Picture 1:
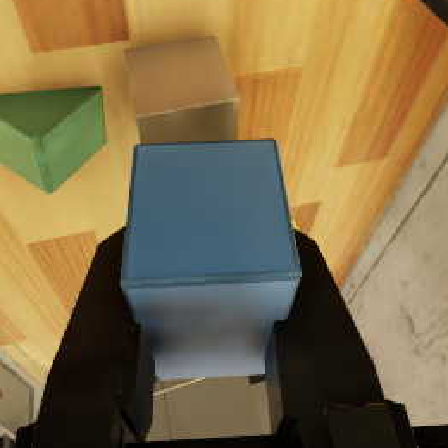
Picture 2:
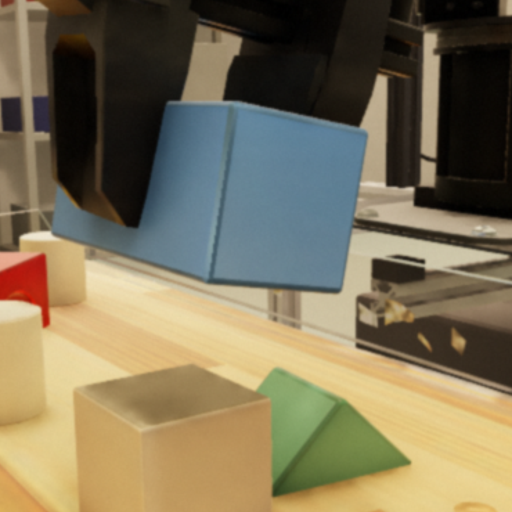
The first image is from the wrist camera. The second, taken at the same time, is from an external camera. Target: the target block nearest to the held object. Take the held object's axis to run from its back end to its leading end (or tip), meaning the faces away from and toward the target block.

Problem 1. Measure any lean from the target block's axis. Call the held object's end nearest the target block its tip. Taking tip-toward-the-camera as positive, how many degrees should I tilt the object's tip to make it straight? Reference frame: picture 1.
2.1 degrees
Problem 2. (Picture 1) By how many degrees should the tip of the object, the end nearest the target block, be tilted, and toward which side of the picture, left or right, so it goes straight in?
11.1° to the left
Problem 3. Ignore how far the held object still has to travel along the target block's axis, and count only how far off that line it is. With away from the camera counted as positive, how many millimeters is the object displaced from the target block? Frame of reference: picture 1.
-4 mm
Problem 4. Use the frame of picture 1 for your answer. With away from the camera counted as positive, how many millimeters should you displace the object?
4 mm
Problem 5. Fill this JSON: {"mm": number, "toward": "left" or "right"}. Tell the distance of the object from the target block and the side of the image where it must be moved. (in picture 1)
{"mm": 1, "toward": "right"}
